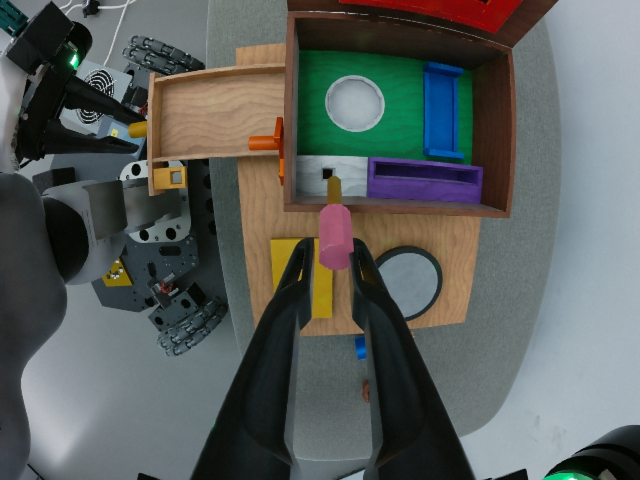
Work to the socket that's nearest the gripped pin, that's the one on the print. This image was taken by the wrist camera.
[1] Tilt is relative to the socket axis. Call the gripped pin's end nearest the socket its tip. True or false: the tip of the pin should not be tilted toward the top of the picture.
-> True

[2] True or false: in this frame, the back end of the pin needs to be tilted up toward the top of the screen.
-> True

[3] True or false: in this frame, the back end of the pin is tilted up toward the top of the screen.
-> False

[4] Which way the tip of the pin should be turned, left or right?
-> It should be turned to the left.

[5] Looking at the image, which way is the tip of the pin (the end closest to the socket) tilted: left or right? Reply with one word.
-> right
